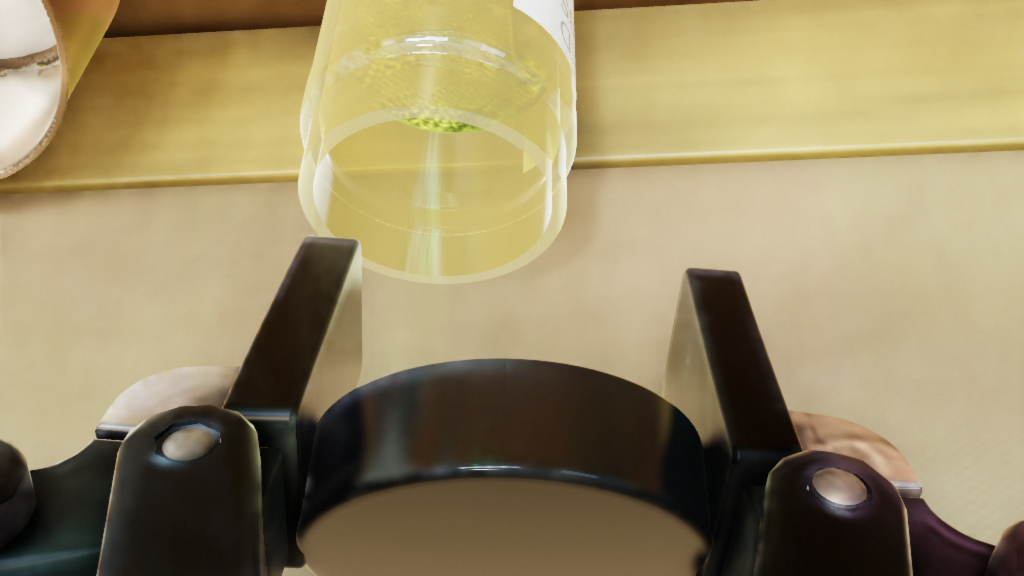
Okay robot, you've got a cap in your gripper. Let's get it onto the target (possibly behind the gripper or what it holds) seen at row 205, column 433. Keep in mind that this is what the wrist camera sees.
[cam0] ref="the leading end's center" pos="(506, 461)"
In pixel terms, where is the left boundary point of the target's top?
(297, 196)
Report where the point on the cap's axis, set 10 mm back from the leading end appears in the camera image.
(504, 546)
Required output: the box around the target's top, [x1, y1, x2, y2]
[300, 105, 567, 284]
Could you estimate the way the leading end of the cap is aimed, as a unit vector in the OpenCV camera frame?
[0.02, -0.80, 0.61]
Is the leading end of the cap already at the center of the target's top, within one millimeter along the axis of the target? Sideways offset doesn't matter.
no
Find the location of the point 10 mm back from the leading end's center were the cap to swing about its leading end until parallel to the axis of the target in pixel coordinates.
(504, 547)
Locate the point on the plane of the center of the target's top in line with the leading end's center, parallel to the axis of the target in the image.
(513, 191)
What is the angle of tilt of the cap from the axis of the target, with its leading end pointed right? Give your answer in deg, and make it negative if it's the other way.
0
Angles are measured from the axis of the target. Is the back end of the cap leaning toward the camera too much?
Yes
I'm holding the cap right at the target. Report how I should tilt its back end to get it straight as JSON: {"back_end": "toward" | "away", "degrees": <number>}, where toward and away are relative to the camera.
{"back_end": "away", "degrees": 2}
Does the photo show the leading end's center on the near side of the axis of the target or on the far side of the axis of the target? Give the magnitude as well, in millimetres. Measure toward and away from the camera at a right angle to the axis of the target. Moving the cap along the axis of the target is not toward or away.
near side, 4 mm
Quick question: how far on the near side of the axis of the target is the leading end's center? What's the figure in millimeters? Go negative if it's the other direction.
4
